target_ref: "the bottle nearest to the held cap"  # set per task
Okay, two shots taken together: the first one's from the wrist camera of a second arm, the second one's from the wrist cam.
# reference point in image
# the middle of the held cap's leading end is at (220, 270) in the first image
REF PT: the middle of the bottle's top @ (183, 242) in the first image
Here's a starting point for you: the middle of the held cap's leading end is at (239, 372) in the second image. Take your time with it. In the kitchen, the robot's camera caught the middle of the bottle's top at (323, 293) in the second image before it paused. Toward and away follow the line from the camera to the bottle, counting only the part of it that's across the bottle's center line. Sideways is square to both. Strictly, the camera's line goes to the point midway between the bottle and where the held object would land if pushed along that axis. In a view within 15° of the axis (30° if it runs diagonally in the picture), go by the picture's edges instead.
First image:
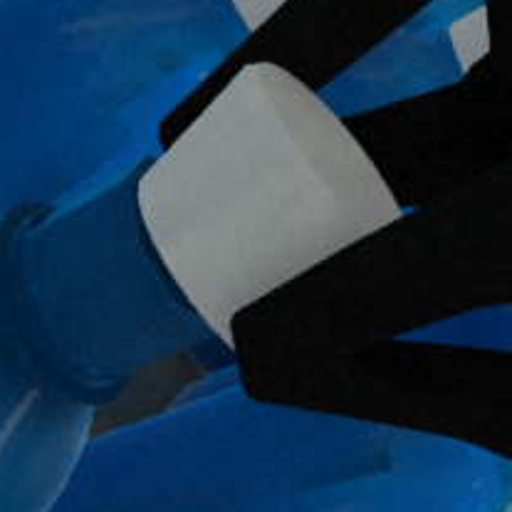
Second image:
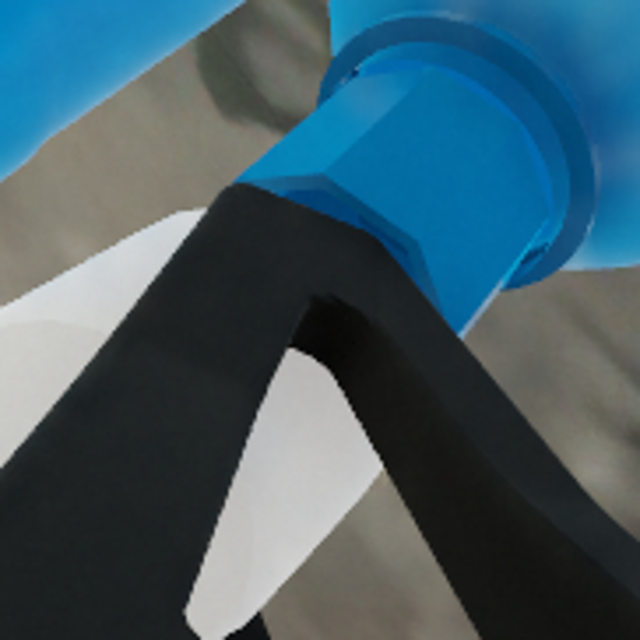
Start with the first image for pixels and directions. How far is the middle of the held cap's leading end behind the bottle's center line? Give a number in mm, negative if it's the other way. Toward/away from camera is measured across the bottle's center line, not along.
-5
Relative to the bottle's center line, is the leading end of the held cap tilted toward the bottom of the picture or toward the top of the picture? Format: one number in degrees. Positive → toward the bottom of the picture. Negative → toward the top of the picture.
14
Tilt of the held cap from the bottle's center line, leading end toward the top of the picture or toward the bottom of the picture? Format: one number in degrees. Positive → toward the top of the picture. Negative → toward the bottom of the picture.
-14
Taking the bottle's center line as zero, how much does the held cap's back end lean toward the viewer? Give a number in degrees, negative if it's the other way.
-8
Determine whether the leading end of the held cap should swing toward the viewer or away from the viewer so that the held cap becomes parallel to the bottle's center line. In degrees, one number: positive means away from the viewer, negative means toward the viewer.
8
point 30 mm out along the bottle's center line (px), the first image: (346, 159)
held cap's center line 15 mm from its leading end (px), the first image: (294, 201)
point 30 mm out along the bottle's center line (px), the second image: (111, 506)
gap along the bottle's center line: 7 mm
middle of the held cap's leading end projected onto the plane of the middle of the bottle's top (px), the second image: (282, 329)
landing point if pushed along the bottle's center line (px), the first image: (183, 287)
